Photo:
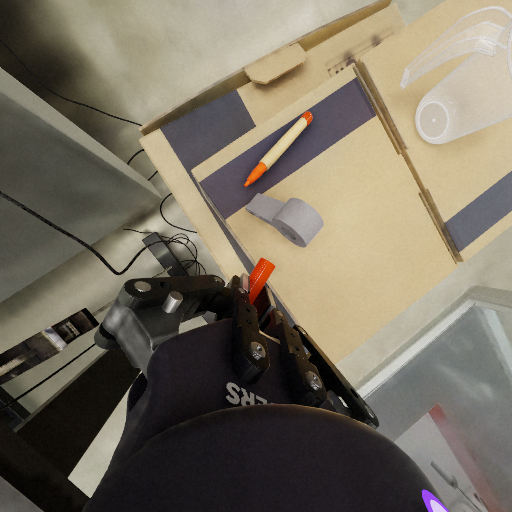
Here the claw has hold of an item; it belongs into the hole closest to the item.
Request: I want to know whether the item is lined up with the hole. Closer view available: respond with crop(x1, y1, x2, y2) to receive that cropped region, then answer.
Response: crop(220, 210, 320, 310)
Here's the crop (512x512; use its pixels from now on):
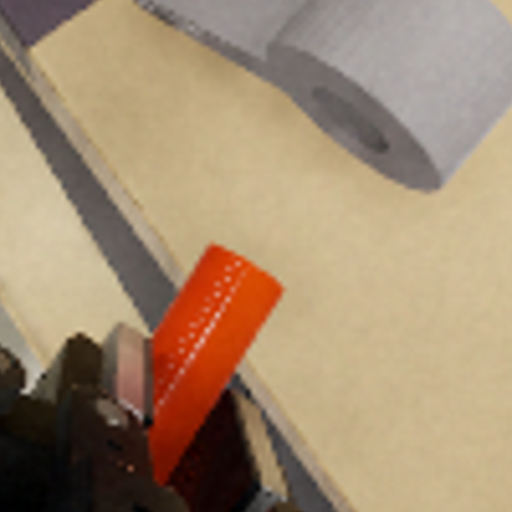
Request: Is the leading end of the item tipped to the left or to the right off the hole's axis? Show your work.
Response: Leading end at (247, 265)
30 mm back along its center line: (162, 404)
If it were straight, that would be at (142, 388)
The difference has a component of 24.8 px to the right
At about 5.47 px/mm, that's 24.8 / 5.47 = 4.5 mm
Its back end leans asin(4.5 / 30) = 9° that way, so its leading end points to the left
Final answer: left
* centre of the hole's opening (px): (349, 120)
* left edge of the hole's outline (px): (312, 89)
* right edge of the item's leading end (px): (286, 289)
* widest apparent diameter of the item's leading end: 90 px
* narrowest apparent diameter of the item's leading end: 9 px
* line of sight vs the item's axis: 84°
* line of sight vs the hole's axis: 75°
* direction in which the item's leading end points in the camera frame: [0.53, -0.84, 0.09]
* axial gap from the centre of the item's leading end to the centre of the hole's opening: 32.8 mm
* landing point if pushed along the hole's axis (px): (361, 132)
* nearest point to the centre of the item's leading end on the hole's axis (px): (235, 253)
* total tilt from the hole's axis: 9°
